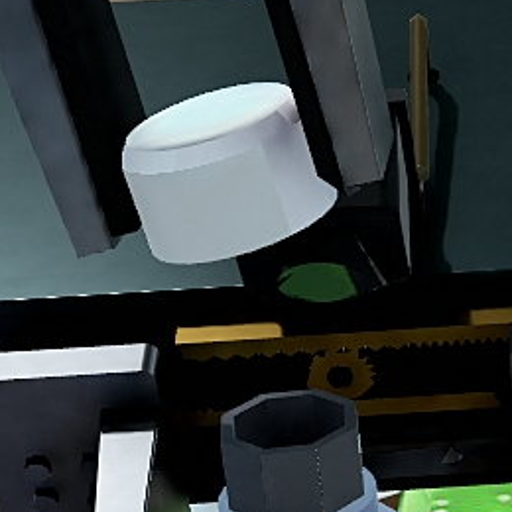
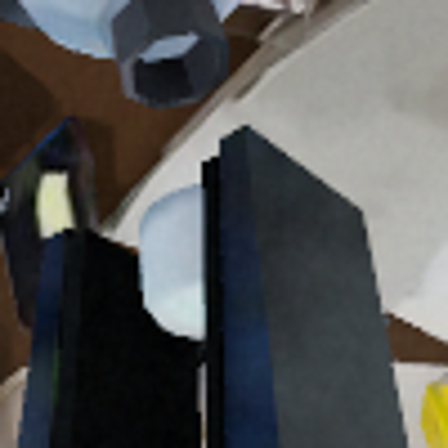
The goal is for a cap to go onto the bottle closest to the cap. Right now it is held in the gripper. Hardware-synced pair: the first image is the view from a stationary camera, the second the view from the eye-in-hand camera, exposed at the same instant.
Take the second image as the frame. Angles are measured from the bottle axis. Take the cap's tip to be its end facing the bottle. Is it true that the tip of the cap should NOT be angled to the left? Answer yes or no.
no
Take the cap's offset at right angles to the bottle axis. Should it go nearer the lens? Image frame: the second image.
Yes
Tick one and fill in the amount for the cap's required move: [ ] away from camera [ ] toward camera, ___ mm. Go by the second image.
Toward camera, 2.3 mm
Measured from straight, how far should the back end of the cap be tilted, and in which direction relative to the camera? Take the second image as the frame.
5°, toward the camera
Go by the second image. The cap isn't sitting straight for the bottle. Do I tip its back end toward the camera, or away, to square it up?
Toward
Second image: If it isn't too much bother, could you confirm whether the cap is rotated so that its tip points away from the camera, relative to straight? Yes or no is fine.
No
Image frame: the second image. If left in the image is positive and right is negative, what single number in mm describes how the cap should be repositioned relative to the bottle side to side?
-1.0 mm
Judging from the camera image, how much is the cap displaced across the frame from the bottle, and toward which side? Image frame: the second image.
1.0 mm toward the left
